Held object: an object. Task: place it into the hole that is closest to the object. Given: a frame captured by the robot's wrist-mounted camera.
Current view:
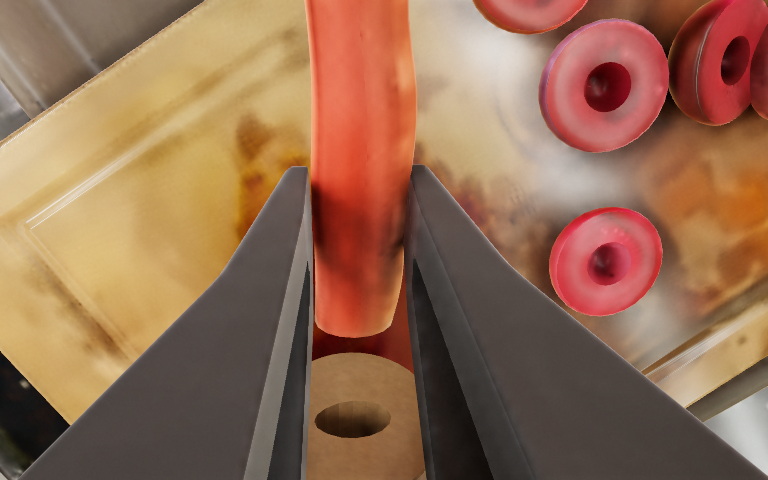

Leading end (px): (356, 323)
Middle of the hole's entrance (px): (353, 418)
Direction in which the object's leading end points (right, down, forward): [-0.05, 0.60, 0.79]
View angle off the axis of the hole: 35°
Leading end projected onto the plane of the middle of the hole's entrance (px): (354, 400)
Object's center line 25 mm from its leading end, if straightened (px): (360, 228)

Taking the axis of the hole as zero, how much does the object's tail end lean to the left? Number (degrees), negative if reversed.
0

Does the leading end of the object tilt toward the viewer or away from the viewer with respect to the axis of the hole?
Away

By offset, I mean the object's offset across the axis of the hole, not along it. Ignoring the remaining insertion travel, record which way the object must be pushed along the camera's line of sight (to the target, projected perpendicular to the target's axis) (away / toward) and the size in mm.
Toward, 5.1 mm
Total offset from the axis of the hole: 5.1 mm
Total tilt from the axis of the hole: 13°
